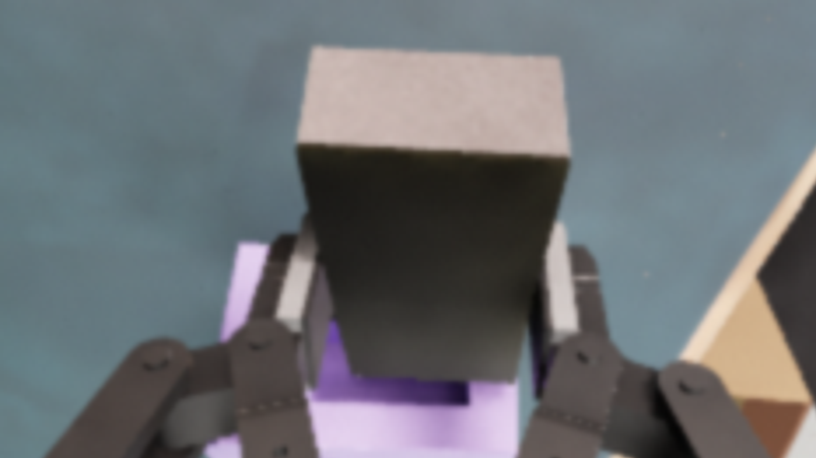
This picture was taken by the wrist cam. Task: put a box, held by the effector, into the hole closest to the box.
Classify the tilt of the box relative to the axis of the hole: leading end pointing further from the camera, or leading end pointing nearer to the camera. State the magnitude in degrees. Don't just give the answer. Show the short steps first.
Leading end at (435, 340)
50 mm back along its center line: (435, 260)
If it were straight, that would be at (432, 250)
The difference has a component of 10.8 px nearer to the camera
At about 3.47 px/mm, that's 10.8 / 3.47 = 3.1 mm
Its back end leans asin(3.1 / 50) = 4° that way, so its leading end points further from the camera
Answer: Further, 4°
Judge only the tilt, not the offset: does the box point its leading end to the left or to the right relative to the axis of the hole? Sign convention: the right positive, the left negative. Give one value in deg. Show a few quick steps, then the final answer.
Leading end at (435, 340)
50 mm back along its center line: (435, 260)
If it were straight, that would be at (432, 250)
The difference has a component of 1.8 px to the right
At about 4.1 px/mm, that's 1.8 / 4.1 = 0.4 mm
Its back end leans asin(0.4 / 50) = 0° that way
Answer: 0
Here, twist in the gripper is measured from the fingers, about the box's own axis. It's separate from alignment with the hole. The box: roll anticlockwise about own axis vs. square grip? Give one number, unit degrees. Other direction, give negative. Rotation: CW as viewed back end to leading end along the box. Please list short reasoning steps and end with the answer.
Across its leading end, its midline runs from (355, 336) to (515, 345)
Square in the fingers, that would run from (355, 337) to (515, 344)
So it's rolled about 1° clockwise
Answer: -1
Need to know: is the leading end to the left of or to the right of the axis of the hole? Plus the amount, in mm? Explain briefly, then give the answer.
Leading end at (435, 340), hole at (387, 361)
Gap along the axis ≈ 8.2 mm
Pushed straight in, it lands at (435, 352)
Its miss has a component of 48.8 px to the right
Scale that way ≈ 3.29 px/mm
Offset = 48.8 / 3.29 = 14.8 mm
Answer: Right, 14.8 mm
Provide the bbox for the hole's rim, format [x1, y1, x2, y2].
[299, 319, 471, 406]
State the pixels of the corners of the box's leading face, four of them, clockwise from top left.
(359, 298), (516, 307), (515, 384), (351, 375)
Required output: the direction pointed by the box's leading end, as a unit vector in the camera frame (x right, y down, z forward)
[0.00, 0.49, 0.87]
